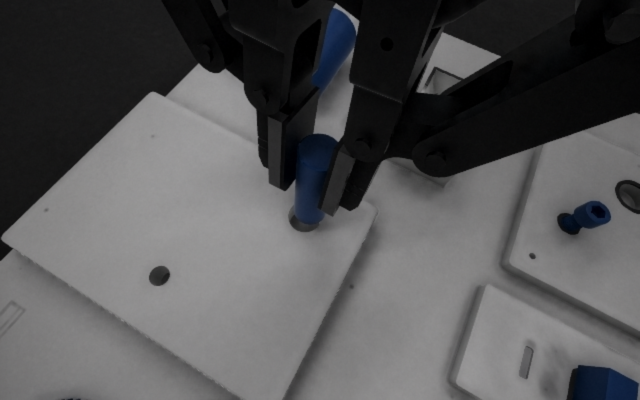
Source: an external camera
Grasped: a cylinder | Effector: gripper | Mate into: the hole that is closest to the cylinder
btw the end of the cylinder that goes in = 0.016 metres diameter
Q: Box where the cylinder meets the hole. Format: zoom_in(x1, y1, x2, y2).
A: zoom_in(260, 140, 380, 260)
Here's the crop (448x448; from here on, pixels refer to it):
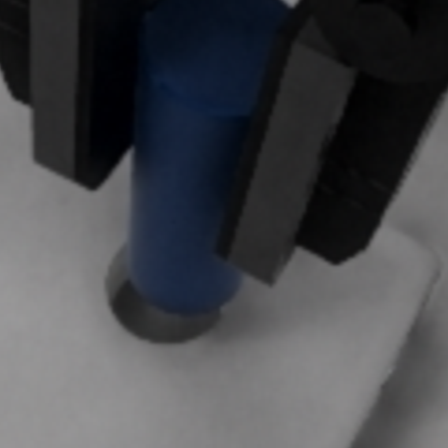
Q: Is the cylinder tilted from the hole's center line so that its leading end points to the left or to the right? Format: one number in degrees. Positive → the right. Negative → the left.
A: -2
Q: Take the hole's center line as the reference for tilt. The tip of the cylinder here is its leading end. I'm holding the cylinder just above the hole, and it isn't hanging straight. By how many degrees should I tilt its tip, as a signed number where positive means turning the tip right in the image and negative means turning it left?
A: 2°
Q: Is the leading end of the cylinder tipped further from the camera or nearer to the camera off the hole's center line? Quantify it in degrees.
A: Nearer, 3°
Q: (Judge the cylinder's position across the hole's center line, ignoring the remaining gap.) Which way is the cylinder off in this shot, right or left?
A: It's off to the right.
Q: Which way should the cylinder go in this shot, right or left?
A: It should go left.
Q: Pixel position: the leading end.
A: (186, 260)
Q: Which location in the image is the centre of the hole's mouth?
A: (167, 285)
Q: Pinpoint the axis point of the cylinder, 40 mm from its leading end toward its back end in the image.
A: (213, 96)
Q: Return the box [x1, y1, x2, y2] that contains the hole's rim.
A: [106, 229, 229, 343]
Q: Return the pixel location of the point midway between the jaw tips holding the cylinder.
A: (204, 127)
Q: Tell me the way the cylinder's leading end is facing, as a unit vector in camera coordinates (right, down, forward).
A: [-0.10, 0.44, 0.89]
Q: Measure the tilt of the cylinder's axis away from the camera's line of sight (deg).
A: 25°
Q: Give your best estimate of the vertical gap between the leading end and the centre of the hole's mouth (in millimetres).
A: 7.9 mm
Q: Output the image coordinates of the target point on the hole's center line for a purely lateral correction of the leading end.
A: (169, 263)
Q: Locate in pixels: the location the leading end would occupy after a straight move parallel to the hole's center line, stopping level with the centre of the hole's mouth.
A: (184, 282)
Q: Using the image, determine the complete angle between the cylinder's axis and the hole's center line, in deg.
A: 3°
